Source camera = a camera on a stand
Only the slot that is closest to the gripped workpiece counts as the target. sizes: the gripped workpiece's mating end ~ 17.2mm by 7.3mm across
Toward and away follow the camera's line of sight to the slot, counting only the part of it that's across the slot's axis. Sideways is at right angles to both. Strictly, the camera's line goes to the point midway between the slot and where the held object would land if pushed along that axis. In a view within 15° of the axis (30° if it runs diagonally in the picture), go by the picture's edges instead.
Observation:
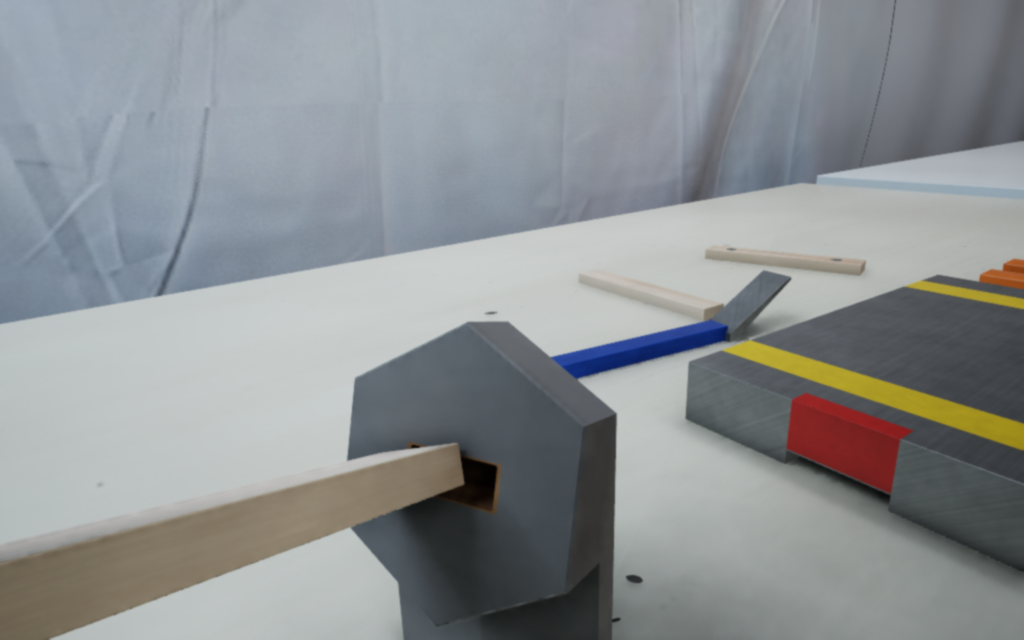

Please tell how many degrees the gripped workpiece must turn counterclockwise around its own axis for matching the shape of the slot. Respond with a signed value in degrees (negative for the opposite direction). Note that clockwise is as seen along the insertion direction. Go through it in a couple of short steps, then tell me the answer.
Across its leading end, its midline runs from (419, 447) to (425, 488)
Matched to the slot, that would run from (424, 447) to (420, 488)
So it's rolled about 18° counterclockwise
Answer: -18
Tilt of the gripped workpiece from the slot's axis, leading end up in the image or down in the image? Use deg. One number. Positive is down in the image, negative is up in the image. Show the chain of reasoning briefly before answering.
Leading end at (422, 468)
50 mm back along its center line: (160, 546)
If it were straight, that would be at (162, 558)
The difference has a component of 12.3 px up in the image
At about 9.18 px/mm, that's 12.3 / 9.18 = 1.3 mm
Its rear end leans asin(1.3 / 50) = 1° that way, so its leading end points down in the image
Answer: 1
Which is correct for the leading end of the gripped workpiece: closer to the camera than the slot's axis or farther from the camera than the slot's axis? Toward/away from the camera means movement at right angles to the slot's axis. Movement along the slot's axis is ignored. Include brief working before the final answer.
Leading end at (422, 468), slot at (450, 476)
Gap along the axis ≈ 1.3 mm
Pushed straight in, it lands at (426, 466)
Its miss has a component of 19.5 px farther from the camera
Scale that way ≈ 4.64 px/mm
Offset = 19.5 / 4.64 = 4.2 mm
Answer: Farther
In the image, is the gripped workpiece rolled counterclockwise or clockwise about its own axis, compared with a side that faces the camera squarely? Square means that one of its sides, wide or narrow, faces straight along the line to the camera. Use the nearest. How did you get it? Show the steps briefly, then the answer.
Across its leading end, its midline runs from (419, 447) to (425, 488)
Square to the camera, that would run from (417, 448) to (427, 488)
So it's rolled about 8° clockwise
Answer: Clockwise
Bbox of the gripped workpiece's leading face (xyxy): [381, 442, 465, 492]
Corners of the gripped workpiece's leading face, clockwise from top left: (381, 452), (459, 442), (465, 484), (387, 492)
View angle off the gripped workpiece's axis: 37°
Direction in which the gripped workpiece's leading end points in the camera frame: [0.46, 0.03, 0.89]
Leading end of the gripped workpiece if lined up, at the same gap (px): (446, 478)
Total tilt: 2°
